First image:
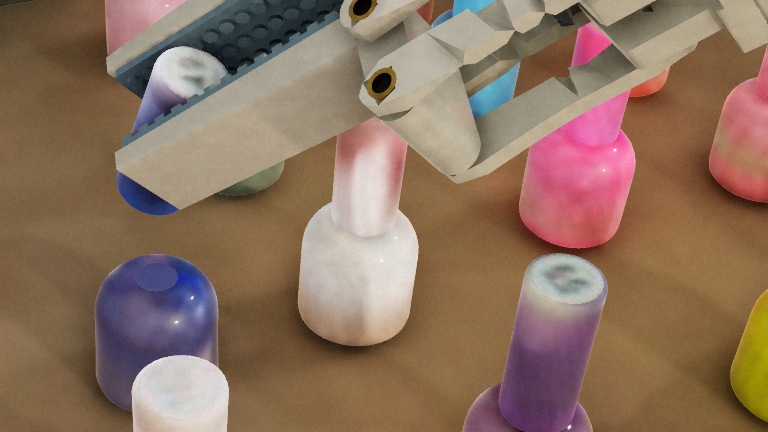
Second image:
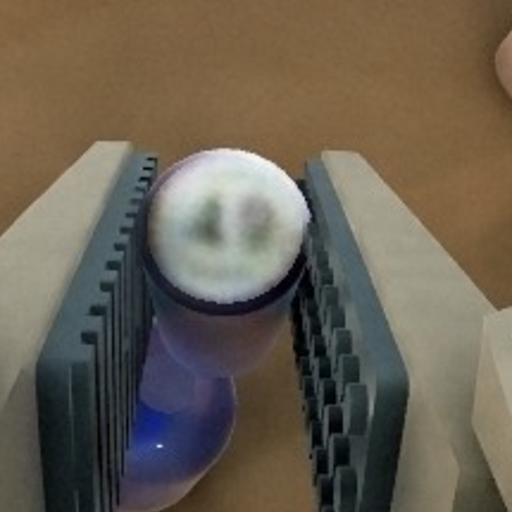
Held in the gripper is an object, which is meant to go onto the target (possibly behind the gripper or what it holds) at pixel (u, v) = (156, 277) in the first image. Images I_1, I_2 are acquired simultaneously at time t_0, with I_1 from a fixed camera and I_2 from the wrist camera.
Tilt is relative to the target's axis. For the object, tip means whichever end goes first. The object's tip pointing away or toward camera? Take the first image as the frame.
away
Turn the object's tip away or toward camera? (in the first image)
toward
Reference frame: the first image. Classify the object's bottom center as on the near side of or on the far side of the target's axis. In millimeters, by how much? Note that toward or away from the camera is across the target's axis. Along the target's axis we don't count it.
far side, 2 mm
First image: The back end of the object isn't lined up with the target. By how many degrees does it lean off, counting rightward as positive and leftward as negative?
+14°
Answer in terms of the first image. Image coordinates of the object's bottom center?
(152, 187)
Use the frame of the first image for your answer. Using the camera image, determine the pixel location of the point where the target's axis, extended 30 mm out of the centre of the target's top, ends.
(155, 174)
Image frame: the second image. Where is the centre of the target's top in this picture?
(165, 383)
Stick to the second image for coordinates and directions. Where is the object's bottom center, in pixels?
(219, 317)
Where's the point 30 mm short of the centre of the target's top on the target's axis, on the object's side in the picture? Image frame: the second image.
(216, 303)
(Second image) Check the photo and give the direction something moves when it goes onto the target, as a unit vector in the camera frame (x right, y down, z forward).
[-0.31, 0.32, 0.90]
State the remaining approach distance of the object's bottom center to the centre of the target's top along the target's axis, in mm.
25 mm
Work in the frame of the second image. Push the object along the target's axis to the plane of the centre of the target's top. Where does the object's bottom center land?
(176, 382)
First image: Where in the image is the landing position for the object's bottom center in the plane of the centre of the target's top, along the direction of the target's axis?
(153, 272)
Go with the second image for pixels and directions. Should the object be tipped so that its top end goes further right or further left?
right
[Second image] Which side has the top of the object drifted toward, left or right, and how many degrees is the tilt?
Left, 15°
